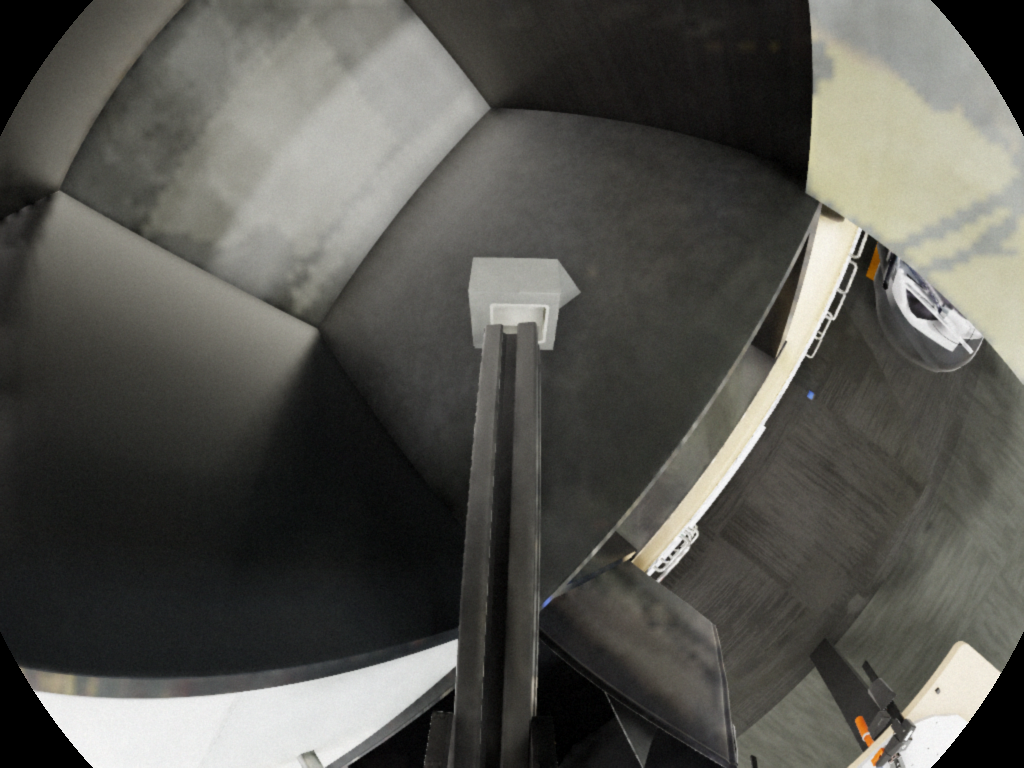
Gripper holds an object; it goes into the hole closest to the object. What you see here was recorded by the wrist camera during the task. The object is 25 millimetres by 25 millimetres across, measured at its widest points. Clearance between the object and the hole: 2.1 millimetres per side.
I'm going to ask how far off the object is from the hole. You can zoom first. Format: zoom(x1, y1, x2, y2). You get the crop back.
zoom(340, 140, 690, 490)
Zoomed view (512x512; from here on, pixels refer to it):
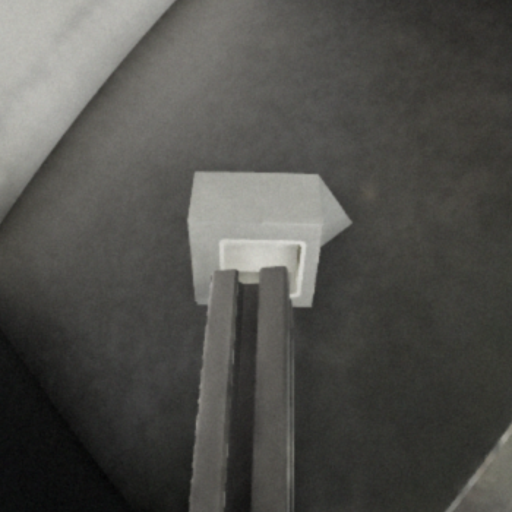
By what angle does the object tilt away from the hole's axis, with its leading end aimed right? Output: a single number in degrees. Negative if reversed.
1
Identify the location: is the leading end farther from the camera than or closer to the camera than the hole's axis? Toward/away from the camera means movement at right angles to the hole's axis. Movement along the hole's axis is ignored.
Closer
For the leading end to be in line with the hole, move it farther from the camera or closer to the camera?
Farther
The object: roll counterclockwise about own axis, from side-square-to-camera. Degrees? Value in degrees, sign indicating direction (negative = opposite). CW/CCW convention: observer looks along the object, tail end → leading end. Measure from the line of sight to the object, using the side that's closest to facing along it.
9
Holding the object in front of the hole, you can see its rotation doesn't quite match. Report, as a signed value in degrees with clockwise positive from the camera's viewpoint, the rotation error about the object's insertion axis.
-8 degrees
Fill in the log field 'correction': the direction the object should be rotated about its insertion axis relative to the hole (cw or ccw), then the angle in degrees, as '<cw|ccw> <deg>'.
cw 8
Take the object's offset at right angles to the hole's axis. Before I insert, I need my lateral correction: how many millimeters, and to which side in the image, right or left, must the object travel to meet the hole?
2.8 mm, right
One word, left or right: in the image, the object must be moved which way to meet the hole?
right
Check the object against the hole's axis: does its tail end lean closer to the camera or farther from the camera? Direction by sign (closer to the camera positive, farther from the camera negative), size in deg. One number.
0
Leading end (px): (253, 293)
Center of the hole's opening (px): (261, 269)
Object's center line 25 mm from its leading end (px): (251, 353)
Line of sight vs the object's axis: 49°
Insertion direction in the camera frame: [0.02, -0.83, 0.56]
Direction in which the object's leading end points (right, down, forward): [0.03, -0.82, 0.57]
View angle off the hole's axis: 47°
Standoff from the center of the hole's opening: 27.4 mm
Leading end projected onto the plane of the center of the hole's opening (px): (254, 237)
